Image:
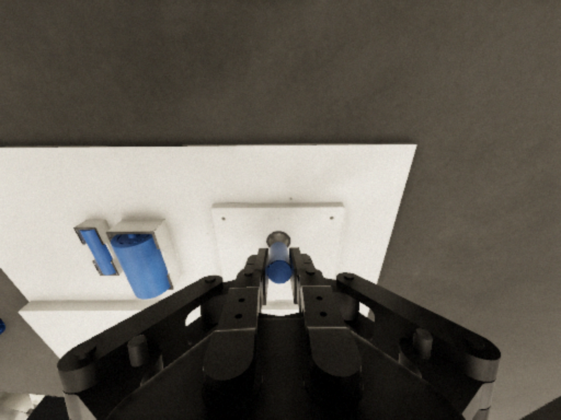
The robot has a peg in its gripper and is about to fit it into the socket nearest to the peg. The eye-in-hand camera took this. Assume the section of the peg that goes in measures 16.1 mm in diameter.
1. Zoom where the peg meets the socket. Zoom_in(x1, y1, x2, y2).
zoom_in(200, 190, 320, 310)
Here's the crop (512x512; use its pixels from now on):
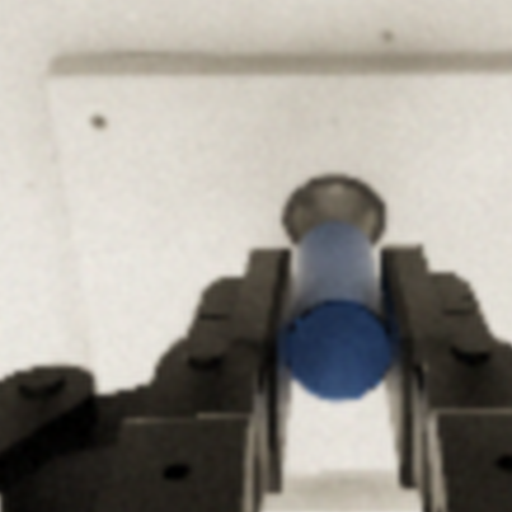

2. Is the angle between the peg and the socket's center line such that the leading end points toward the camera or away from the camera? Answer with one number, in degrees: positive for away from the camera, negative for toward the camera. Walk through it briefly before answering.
Leading end at (335,257)
50 mm back along its center line: (337,352)
If it were straight, that would be at (333,463)
The difference has a component of 90.9 px toward the camera
At about 4.68 px/mm, that's 90.9 / 4.68 = 19.4 mm
Its tail end leans asin(19.4 / 50) = 23° that way, so its leading end points away from the camera
=> 23

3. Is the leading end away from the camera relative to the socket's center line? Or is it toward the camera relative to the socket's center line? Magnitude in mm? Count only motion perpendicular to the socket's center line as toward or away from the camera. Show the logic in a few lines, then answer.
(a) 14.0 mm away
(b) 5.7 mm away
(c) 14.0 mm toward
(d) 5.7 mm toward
Leading end at (335,257), socket at (334,219)
Gap along the axis ≈ 5.5 mm
Pushed straight in, it lands at (335,241)
Its miss has a component of 22.0 px away from the camera
Scale that way ≈ 3.88 px/mm
Offset = 22.0 / 3.88 = 5.7 mm
=> b
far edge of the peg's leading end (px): (335,296)
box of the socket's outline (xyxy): [293, 185, 374, 251]
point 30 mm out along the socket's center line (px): (333,320)
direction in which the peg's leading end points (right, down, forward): [-0.01, -0.09, 1.00]
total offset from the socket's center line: 5.7 mm
